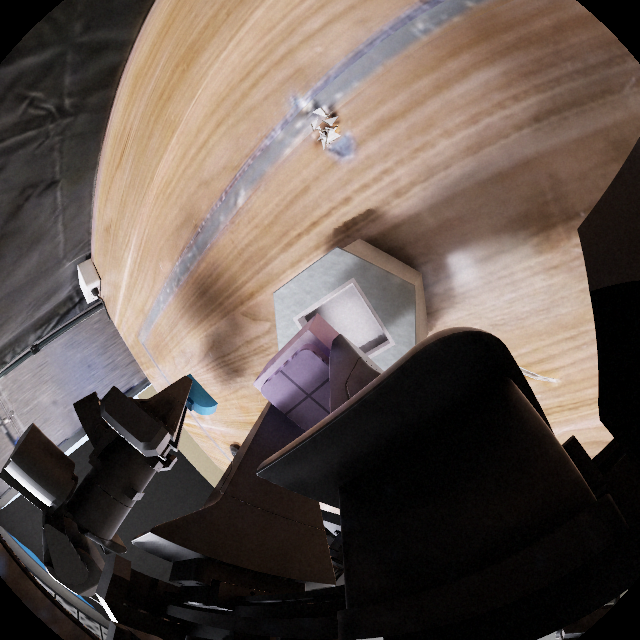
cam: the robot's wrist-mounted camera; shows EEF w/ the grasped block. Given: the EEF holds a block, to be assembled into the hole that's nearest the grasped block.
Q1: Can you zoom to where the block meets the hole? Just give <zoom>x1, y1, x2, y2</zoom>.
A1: <zoom>260, 240, 490, 470</zoom>
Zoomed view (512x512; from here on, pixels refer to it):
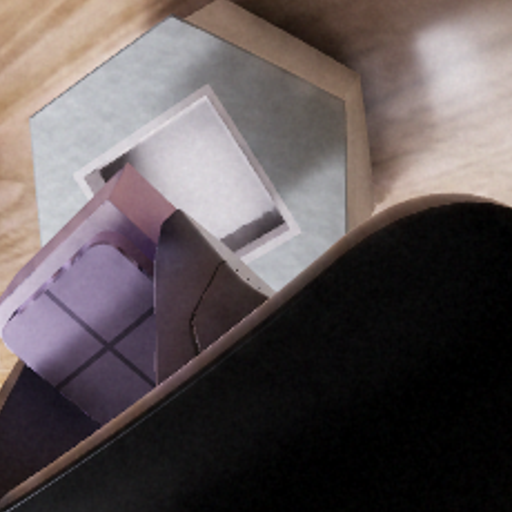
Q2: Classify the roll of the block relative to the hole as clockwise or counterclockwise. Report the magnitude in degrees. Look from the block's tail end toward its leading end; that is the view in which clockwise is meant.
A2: 10.7 deg counterclockwise
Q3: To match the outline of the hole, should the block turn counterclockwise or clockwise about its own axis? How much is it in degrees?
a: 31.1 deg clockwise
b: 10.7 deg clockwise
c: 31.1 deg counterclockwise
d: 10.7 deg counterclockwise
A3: b
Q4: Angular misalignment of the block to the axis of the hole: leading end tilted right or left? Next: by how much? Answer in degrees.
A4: 8.2 deg left
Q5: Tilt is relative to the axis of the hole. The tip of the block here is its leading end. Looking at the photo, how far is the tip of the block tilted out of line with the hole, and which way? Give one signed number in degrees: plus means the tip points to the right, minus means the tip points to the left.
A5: -8.2°
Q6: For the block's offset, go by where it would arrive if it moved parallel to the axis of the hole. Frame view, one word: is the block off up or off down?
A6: down
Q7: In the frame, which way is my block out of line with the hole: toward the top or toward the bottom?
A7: bottom
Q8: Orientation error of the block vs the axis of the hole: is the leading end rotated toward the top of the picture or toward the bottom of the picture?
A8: up
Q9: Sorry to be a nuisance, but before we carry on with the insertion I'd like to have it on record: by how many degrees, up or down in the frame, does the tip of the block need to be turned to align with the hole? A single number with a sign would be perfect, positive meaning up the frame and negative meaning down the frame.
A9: -8.0°
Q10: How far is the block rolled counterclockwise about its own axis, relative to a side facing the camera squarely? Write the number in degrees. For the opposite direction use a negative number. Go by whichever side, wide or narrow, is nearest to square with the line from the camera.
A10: -27.3
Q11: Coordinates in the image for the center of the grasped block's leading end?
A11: (132, 277)
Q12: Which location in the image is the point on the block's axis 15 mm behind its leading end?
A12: (118, 318)
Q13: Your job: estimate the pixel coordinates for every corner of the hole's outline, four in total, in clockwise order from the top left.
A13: (82, 177), (205, 94), (290, 229), (162, 301)
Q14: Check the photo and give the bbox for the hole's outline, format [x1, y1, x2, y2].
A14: [82, 94, 290, 301]
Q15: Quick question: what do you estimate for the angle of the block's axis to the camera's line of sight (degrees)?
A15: 28.1
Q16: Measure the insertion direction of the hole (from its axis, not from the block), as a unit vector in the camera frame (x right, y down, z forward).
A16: [0.29, -0.16, 0.94]
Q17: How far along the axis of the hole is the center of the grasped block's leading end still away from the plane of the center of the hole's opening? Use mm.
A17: 27.0 mm
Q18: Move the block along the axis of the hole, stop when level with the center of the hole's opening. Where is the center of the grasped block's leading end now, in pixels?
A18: (166, 240)
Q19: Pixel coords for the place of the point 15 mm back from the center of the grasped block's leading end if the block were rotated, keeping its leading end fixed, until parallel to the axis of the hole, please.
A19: (105, 305)
